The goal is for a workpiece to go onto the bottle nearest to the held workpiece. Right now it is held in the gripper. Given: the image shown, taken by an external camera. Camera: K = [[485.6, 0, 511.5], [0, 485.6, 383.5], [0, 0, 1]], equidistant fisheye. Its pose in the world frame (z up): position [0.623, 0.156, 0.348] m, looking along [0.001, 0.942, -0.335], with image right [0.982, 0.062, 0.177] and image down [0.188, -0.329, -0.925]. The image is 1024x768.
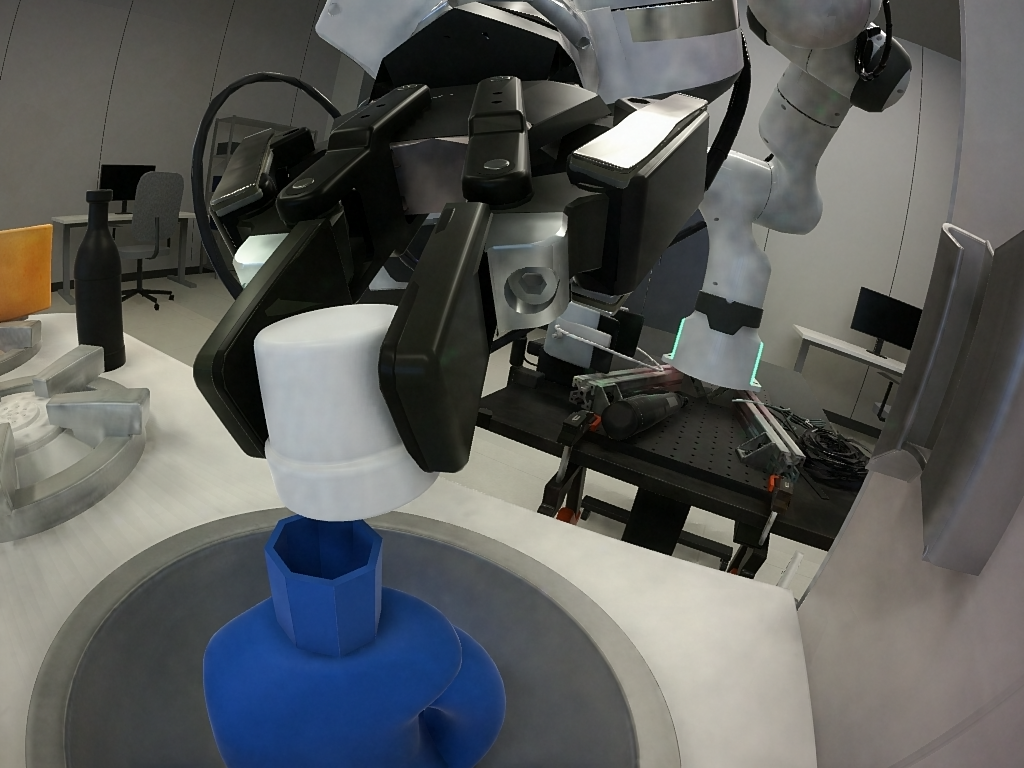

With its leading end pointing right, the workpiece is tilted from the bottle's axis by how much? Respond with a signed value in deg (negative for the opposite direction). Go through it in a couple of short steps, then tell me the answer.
Leading end at (358, 471)
20 mm back along its center line: (333, 341)
If it were straight, that would be at (366, 342)
The difference has a component of 32.8 px left
At about 7.41 px/mm, that's 32.8 / 7.41 = 4.4 mm
Its rear end leans asin(4.4 / 20) = 13° that way, so its leading end points right
=> 13
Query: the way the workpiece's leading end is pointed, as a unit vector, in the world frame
[0.22, 0.03, -0.97]
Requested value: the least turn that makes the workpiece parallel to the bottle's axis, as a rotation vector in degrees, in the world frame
[-2, 13, 0]
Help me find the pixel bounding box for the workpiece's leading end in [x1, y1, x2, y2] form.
[277, 433, 442, 522]
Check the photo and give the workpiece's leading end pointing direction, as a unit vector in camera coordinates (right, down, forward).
[0.05, 0.93, 0.36]
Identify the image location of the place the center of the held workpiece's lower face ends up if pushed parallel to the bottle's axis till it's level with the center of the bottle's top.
(357, 548)
